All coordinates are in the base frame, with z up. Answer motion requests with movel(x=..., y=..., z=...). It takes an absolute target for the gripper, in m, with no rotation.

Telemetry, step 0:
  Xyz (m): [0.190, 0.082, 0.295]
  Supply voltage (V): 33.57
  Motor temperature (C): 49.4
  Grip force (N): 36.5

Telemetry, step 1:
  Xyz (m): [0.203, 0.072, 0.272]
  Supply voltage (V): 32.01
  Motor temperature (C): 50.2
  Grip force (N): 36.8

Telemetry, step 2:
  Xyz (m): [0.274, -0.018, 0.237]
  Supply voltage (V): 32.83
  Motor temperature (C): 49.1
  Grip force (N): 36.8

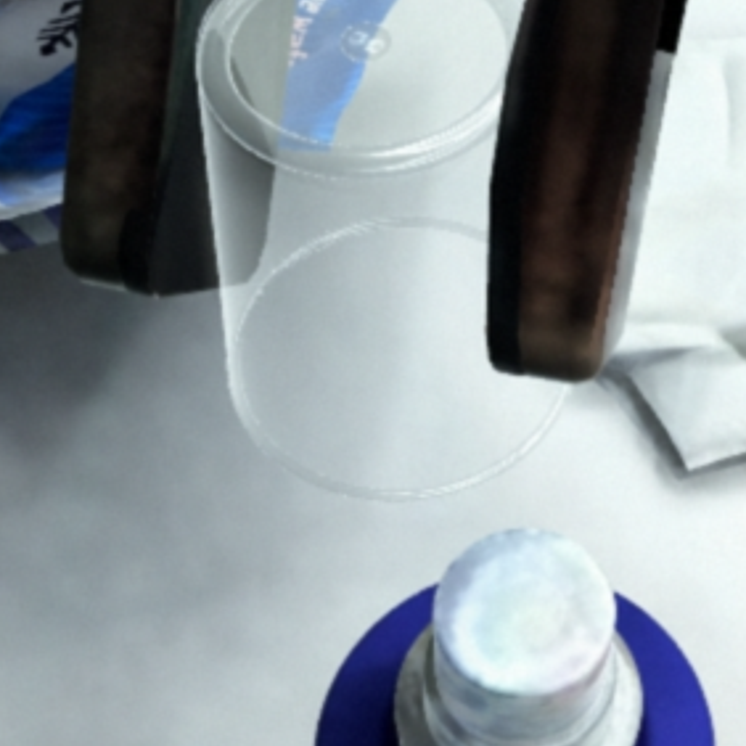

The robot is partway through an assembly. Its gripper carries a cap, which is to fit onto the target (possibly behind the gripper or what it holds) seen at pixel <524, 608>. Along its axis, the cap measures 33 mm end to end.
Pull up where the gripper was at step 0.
[0.190, 0.082, 0.295]
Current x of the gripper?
0.274
